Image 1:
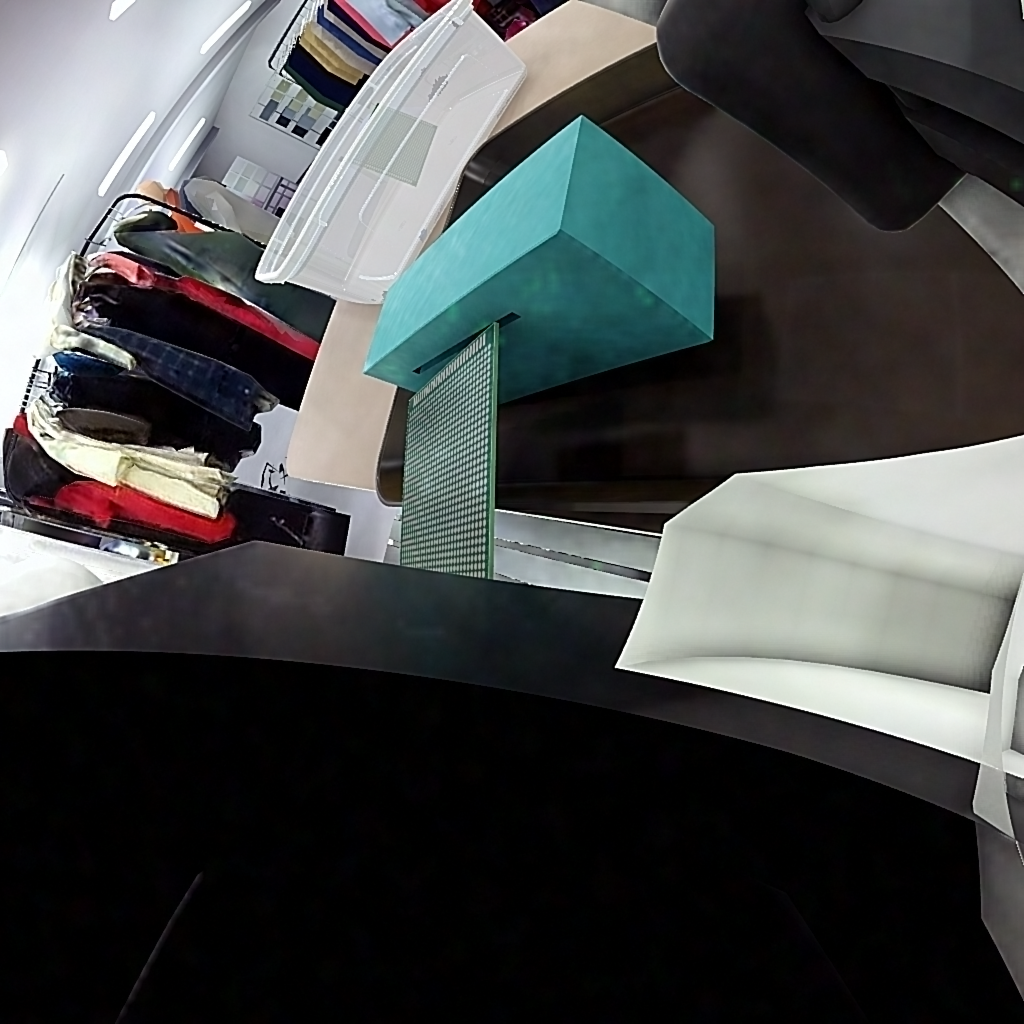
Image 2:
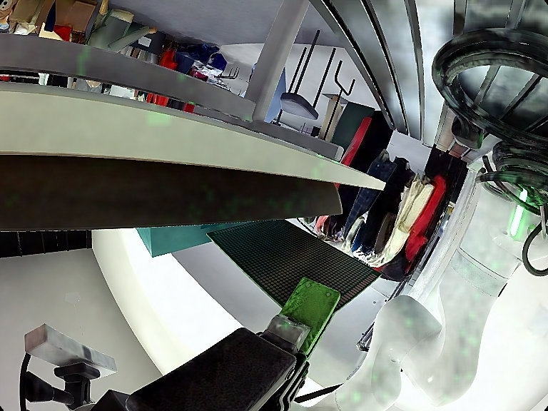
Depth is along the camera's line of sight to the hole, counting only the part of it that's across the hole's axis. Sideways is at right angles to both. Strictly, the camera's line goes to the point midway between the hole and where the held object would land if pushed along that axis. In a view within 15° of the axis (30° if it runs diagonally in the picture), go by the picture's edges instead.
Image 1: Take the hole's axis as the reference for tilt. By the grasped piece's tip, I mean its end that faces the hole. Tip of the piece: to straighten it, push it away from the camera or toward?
Toward
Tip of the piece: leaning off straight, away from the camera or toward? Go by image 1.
Away
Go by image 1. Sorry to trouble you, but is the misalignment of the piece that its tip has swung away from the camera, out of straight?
Yes
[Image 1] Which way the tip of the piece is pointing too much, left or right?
It points too much to the left.
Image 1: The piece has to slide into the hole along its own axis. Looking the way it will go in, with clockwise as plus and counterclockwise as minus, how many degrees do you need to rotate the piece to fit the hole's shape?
+4°
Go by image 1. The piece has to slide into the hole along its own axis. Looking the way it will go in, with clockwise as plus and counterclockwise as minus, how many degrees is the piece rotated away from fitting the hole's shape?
-4°
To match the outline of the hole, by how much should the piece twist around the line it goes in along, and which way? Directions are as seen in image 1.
Clockwise, 4°.
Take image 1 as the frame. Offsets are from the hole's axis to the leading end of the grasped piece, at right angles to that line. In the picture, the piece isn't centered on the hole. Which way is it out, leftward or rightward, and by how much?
Leftward, 2.4 mm
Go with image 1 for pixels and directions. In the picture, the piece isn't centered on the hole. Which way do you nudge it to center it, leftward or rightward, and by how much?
Rightward, 2.4 mm
